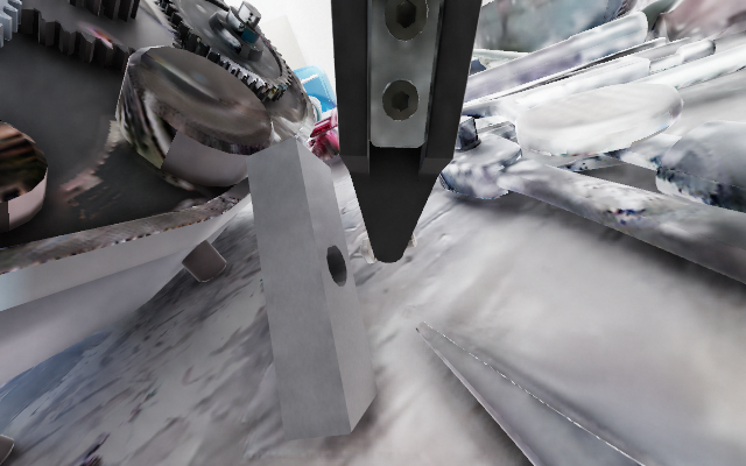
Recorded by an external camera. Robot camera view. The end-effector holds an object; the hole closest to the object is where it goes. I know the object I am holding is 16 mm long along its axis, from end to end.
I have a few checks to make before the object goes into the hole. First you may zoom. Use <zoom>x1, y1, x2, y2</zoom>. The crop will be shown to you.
<zoom>290, 190, 440, 340</zoom>
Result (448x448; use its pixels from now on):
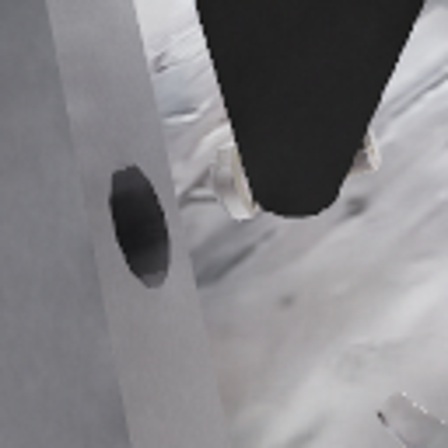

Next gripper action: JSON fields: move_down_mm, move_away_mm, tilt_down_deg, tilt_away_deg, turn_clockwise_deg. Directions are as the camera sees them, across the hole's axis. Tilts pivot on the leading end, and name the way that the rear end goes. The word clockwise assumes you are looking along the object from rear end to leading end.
{"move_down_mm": 1.6, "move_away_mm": -0.8, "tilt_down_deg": 0, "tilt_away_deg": 1, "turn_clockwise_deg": 0}

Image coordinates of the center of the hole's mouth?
(141, 224)

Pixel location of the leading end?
(218, 186)

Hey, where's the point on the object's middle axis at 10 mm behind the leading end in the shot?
(314, 160)

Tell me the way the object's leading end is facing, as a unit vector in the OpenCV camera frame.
[-0.93, 0.27, 0.26]

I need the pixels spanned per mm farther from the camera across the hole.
4.0

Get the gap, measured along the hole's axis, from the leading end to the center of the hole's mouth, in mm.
8.5

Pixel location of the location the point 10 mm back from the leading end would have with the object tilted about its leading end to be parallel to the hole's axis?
(314, 159)

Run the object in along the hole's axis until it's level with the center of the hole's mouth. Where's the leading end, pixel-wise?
(140, 208)
